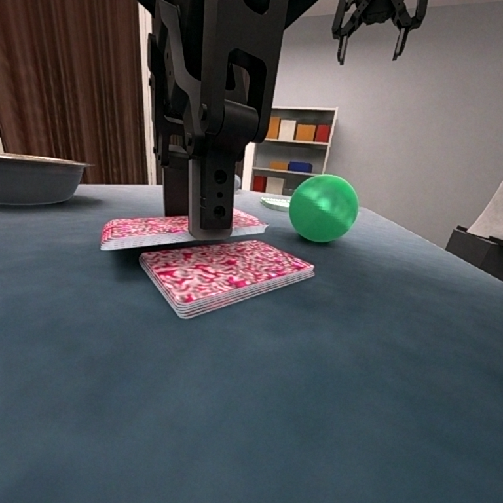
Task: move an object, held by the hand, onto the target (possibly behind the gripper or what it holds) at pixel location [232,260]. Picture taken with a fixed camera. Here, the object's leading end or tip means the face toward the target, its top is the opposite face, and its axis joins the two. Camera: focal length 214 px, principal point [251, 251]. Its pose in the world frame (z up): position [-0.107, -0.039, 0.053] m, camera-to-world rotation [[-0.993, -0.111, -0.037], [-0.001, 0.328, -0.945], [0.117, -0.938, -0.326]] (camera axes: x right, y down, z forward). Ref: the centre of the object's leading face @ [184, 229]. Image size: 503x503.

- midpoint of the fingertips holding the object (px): [192, 224]
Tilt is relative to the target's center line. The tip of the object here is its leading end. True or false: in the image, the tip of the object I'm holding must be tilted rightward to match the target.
False
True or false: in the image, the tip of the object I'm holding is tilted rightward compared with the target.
True
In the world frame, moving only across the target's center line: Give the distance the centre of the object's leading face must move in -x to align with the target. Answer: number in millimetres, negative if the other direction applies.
+33.5
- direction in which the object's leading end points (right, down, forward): [-0.02, 0.96, 0.29]
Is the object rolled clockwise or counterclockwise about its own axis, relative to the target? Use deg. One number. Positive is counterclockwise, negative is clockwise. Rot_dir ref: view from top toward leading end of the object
-7
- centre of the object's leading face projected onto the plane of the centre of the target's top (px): [184, 245]
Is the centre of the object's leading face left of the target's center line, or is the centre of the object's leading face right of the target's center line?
left
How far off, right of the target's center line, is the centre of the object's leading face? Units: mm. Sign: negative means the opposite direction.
-30.2
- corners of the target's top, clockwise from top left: [138, 253], [256, 239], [317, 266], [179, 306]
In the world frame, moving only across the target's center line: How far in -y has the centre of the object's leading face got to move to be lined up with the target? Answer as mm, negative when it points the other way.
-16.0
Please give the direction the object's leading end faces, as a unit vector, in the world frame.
[-0.09, 0.04, -0.99]
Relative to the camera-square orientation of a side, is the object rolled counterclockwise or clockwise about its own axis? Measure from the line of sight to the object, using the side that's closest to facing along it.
counterclockwise
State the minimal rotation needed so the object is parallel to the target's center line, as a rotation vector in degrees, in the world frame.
[-2, -5, 0]
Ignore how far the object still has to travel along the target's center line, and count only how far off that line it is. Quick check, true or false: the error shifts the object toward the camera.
False
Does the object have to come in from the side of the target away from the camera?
Yes
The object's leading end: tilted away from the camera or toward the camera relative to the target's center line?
toward
